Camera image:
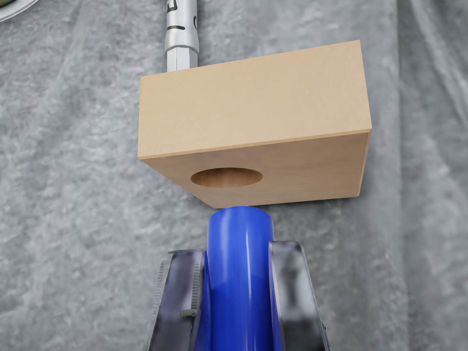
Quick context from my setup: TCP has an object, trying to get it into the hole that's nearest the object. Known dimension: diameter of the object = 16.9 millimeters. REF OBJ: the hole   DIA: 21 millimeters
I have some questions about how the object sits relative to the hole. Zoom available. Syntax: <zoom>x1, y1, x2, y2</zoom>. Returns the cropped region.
<zoom>90, 81, 360, 351</zoom>
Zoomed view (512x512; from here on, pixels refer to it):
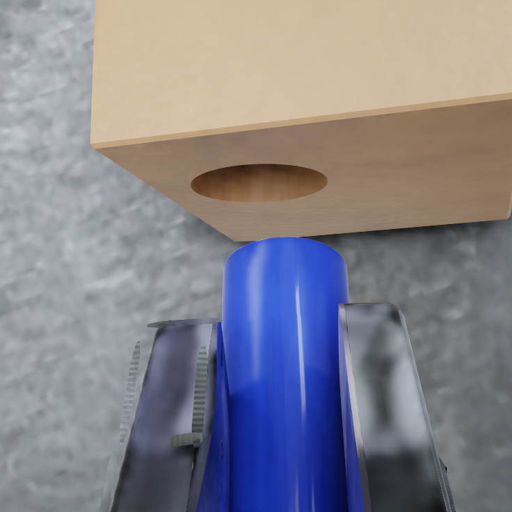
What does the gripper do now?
Swing the object's rear end 21.0 degrees away from the camera, pivoting on its leading end. Move the object 3 mm left and 8 mm away from the camera. Then push it straight in.
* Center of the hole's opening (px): [259, 184]
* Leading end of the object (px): [285, 269]
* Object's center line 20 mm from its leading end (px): [287, 411]
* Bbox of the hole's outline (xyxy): [190, 163, 327, 202]
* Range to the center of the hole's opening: 11.8 cm
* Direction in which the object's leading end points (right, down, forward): [-0.01, -0.79, 0.61]
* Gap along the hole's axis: 15 mm
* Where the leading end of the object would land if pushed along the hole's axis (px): [281, 167]
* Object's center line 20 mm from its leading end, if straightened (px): [291, 422]
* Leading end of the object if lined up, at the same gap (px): [262, 279]
